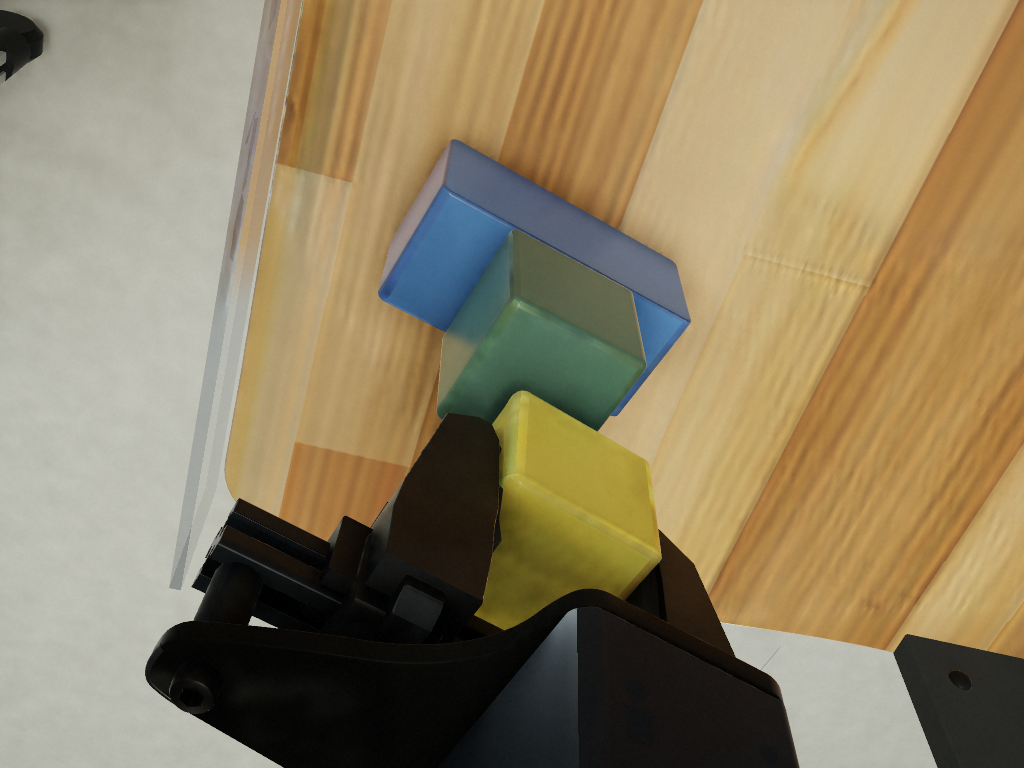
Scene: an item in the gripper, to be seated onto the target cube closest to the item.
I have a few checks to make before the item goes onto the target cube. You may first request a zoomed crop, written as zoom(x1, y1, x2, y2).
zoom(320, 140, 850, 670)
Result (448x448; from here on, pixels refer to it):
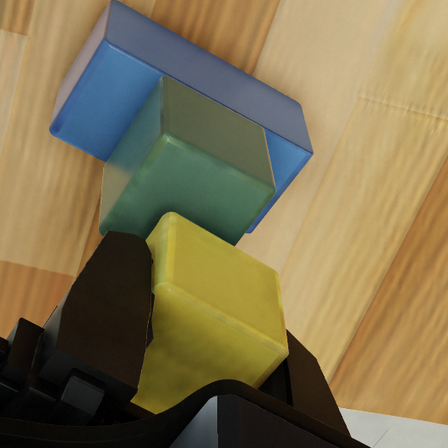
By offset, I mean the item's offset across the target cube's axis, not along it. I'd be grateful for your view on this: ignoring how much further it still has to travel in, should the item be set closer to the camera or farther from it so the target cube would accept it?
closer
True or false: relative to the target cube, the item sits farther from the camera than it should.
True
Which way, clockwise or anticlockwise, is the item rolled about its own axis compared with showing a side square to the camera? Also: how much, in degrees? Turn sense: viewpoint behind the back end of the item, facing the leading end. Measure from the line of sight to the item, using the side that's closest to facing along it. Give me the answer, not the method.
Clockwise, 31.6°
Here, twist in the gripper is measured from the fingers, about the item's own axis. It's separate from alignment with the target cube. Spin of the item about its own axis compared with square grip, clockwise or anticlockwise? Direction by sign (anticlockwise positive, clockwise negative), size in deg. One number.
-1.0
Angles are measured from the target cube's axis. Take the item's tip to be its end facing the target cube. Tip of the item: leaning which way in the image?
Right
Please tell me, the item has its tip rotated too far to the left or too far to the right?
Too far to the right.
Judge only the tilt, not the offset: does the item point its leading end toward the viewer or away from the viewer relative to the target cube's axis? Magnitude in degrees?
Away, 4.7°
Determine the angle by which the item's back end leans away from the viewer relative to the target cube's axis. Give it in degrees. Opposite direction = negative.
-4.7
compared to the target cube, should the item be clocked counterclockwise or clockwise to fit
counterclockwise
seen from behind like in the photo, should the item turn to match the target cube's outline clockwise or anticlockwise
anticlockwise
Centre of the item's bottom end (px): (187, 288)
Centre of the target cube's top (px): (186, 214)
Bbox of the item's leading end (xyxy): [95, 205, 283, 364]
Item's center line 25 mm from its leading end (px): (185, 358)
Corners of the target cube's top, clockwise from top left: (164, 132), (279, 192), (205, 287), (95, 236)
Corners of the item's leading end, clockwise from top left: (167, 205), (283, 272), (205, 364), (95, 304)
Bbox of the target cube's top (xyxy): [95, 132, 279, 287]
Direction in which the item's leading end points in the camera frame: [0.04, -0.48, 0.88]
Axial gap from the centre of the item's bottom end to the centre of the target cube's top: 9.1 mm
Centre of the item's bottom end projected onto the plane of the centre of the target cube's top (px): (186, 264)
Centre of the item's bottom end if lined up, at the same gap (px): (187, 238)
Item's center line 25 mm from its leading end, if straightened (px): (190, 366)
